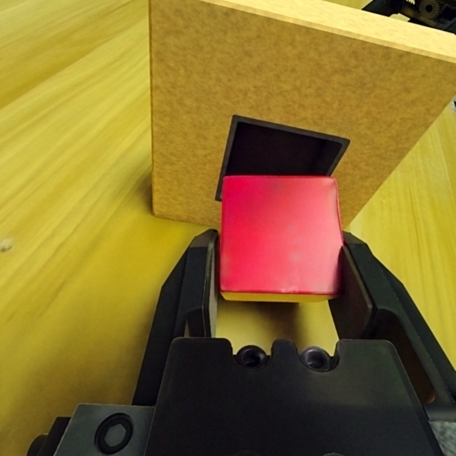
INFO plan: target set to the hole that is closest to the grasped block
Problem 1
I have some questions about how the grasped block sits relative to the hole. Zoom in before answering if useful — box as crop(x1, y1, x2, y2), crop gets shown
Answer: crop(180, 60, 450, 330)
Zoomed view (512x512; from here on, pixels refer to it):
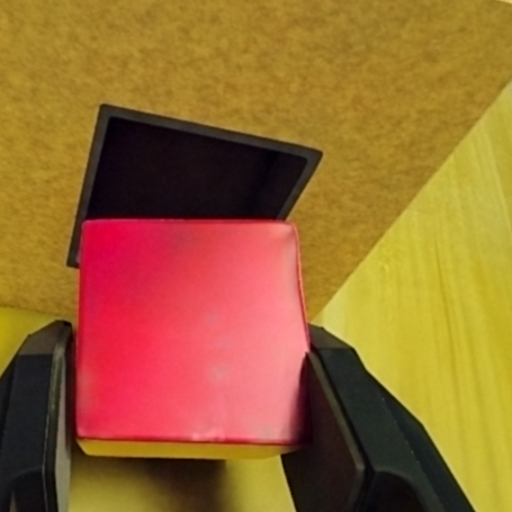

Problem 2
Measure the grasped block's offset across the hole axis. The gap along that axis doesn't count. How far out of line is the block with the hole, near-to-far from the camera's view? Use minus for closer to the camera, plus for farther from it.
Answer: +3.7 mm

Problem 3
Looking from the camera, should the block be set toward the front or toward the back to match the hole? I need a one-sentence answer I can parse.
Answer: It should be set toward the front.

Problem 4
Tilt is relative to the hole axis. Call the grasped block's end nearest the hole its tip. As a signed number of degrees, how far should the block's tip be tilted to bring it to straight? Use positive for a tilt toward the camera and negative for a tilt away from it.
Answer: -21°

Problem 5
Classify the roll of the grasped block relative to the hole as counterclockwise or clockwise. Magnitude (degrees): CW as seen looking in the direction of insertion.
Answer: 11° counterclockwise

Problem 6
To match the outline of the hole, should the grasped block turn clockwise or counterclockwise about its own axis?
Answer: clockwise

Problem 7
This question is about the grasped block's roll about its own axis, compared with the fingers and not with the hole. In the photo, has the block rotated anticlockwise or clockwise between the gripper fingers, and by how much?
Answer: It has rotated 2° clockwise between the fingers.

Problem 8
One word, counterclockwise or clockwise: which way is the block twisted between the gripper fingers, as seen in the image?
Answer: clockwise

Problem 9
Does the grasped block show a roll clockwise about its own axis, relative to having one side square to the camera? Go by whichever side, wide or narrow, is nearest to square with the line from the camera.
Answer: yes

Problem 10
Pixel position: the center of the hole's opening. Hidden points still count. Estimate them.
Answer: (180, 216)

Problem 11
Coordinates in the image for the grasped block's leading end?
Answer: (178, 261)

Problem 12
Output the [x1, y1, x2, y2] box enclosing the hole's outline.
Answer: [74, 115, 313, 291]

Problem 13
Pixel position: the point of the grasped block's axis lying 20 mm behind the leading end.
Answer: (180, 353)

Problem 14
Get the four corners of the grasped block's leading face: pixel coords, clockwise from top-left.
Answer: (80, 217), (301, 218), (250, 293), (89, 291)

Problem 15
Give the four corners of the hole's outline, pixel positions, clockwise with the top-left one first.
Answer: (109, 115), (313, 158), (233, 291), (74, 262)

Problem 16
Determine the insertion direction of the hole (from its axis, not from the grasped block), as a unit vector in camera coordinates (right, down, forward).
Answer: [0.08, -0.79, 0.61]

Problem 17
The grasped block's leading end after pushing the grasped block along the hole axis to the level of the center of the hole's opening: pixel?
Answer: (177, 229)

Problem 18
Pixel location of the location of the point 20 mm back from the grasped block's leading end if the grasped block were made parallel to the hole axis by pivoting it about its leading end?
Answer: (180, 337)
